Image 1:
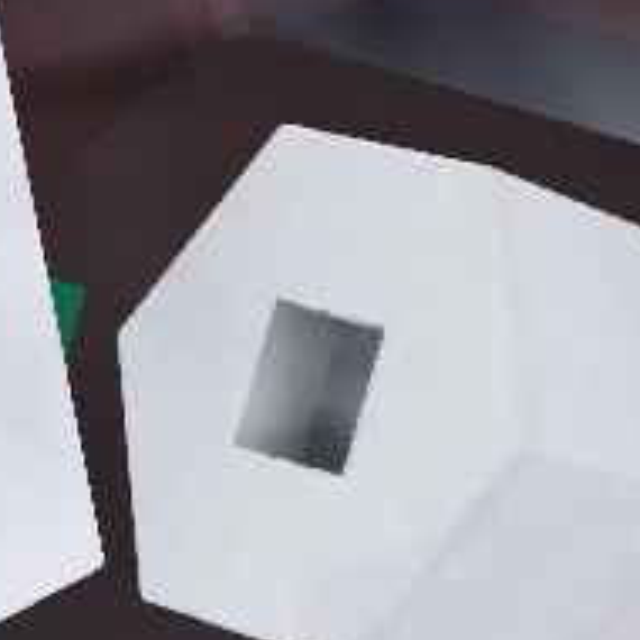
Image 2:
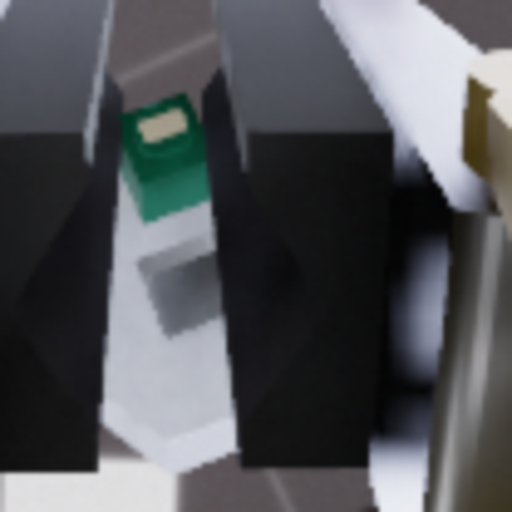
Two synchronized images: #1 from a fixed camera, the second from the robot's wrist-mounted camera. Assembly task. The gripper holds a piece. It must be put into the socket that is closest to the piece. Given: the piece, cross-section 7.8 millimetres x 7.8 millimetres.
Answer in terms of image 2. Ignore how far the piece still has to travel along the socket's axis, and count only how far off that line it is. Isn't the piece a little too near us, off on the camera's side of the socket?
No
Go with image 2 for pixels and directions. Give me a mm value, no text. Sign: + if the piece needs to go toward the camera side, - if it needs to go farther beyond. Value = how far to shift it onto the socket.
1.5
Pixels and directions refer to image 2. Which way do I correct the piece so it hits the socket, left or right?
right
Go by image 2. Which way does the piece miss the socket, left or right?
left
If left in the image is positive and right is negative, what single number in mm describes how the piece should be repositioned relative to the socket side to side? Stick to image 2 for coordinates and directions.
-2.4 mm
